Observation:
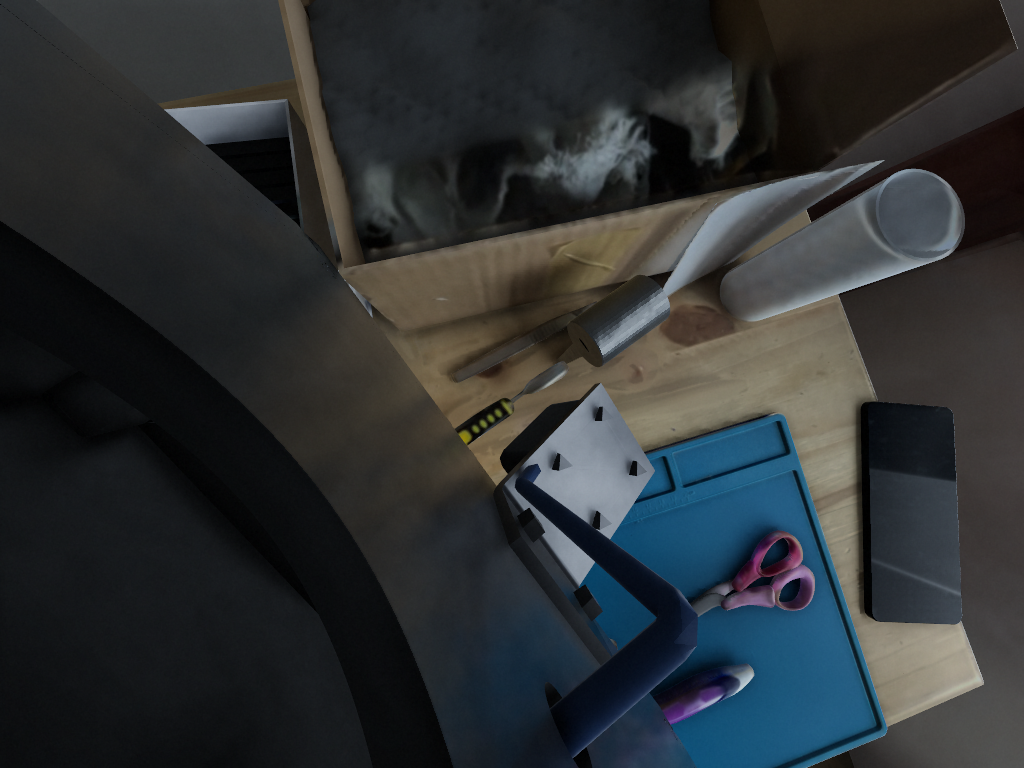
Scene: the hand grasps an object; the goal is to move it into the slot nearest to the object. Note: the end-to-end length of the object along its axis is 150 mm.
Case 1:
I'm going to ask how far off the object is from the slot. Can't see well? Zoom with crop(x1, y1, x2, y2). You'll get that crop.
crop(520, 310, 620, 410)
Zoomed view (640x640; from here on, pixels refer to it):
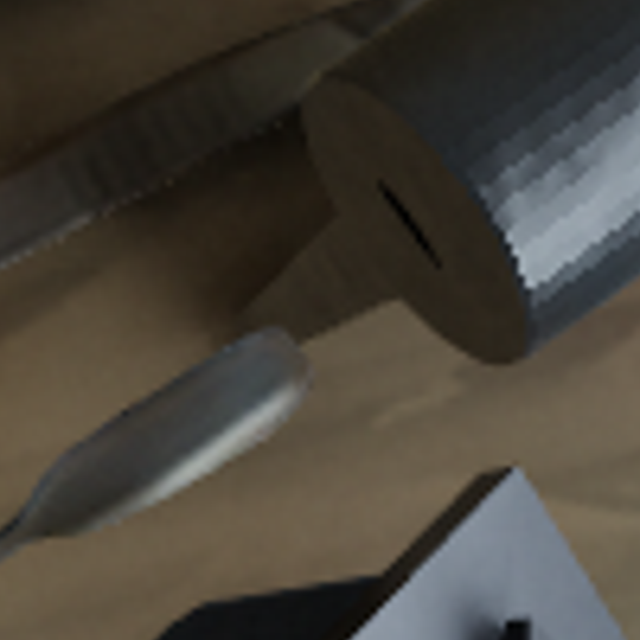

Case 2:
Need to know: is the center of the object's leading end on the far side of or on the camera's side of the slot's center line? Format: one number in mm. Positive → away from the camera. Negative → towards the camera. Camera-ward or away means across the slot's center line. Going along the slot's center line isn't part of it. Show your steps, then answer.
Leading end at (302, 349), slot at (410, 224)
Gap along the axis ≈ 14.9 mm
Pushed straight in, it lands at (445, 246)
Its miss has a component of 15.5 px towards the camera
Scale that way ≈ 4.17 px/mm
Offset = 15.5 / 4.17 = 3.7 mm
Final answer: -3.7

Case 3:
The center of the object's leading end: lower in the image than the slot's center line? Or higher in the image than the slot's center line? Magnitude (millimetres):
3.2 mm lower

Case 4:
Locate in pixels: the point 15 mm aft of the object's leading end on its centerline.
(154, 453)

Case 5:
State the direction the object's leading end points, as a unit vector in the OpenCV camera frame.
[0.82, -0.57, 0.10]

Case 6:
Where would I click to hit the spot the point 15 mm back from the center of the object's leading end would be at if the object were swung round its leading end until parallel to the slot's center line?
(154, 454)
